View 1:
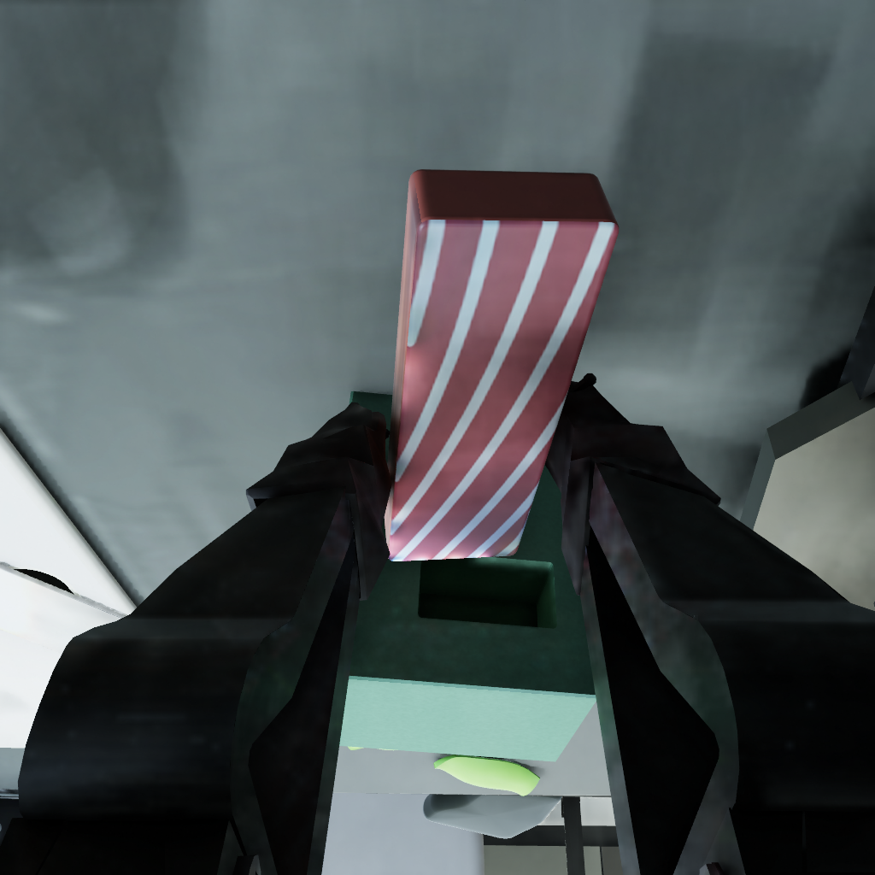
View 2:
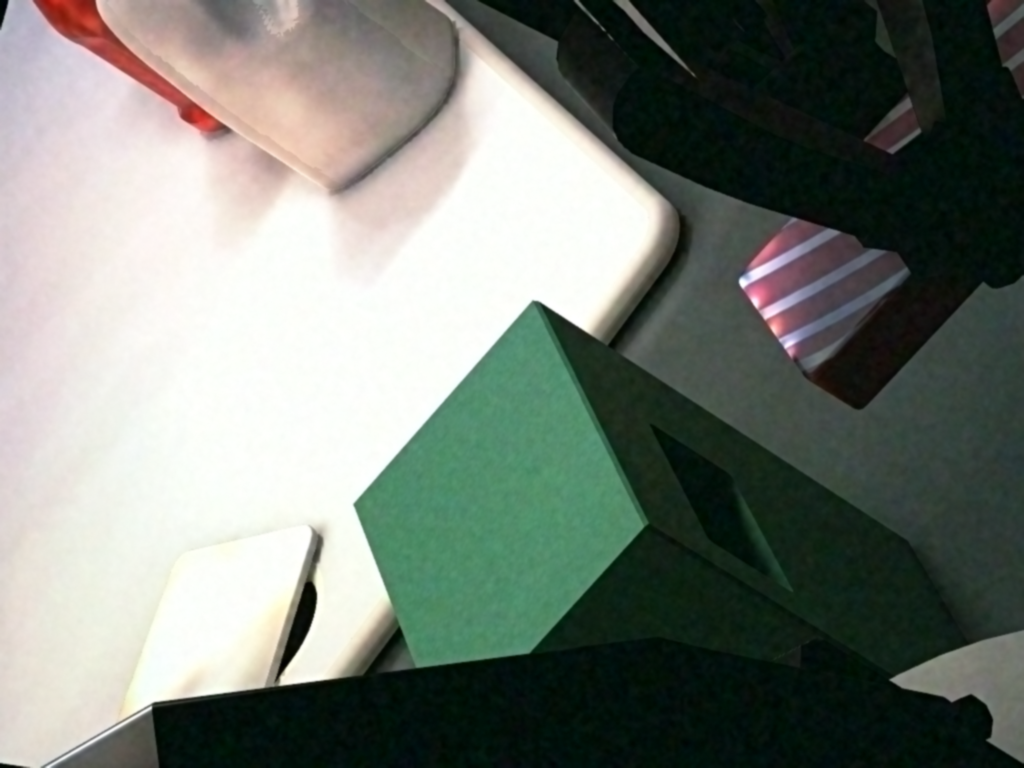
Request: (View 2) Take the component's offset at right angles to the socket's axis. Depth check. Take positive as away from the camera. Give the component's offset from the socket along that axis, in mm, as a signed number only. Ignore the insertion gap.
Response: +8.4
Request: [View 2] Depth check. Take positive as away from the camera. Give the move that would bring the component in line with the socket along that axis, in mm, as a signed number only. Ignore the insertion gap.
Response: -8.4
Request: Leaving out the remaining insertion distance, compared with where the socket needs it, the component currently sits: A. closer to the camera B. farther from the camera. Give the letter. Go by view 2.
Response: B
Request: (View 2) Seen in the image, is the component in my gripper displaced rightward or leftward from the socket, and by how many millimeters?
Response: Leftward, 7.0 mm
